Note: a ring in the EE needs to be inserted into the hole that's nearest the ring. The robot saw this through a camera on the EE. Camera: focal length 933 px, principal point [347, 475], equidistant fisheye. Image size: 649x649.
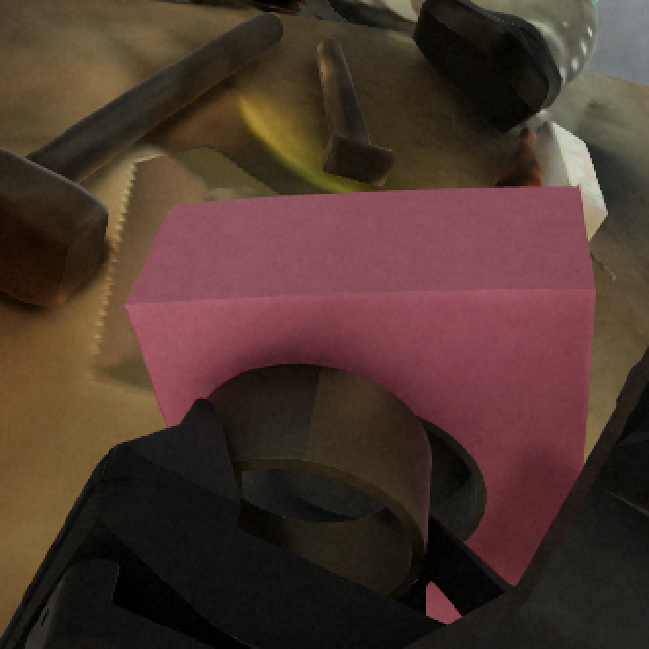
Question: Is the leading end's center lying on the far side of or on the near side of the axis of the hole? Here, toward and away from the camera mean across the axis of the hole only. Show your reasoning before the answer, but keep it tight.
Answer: Leading end at [310, 452], hole at [358, 495]
Gap along the axis ≈ 2.7 mm
Pushed straight in, it lands at [312, 444]
Its miss has a component of 42.8 px to the near side
Scale that way ≈ 2.79 px/mm
Offset = 42.8 / 2.79 = 15.3 mm
So: near side
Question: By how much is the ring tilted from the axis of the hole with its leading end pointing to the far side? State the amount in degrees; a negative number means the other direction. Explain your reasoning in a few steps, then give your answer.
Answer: Leading end at [310, 452]
20 mm back along its center line: [299, 519]
If it were straight, that would be at [298, 519]
The difference has a component of 0.2 px to the far side
At about 2.87 px/mm, that's 0.2 / 2.87 = 0.1 mm
Its tail end leans asin(0.1 / 20) = 0° that way
So: 0
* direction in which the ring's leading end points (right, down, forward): [0.10, -0.74, 0.66]
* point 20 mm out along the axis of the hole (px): [349, 560]
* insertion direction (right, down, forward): [0.11, -0.74, 0.67]
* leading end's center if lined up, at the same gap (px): [357, 503]
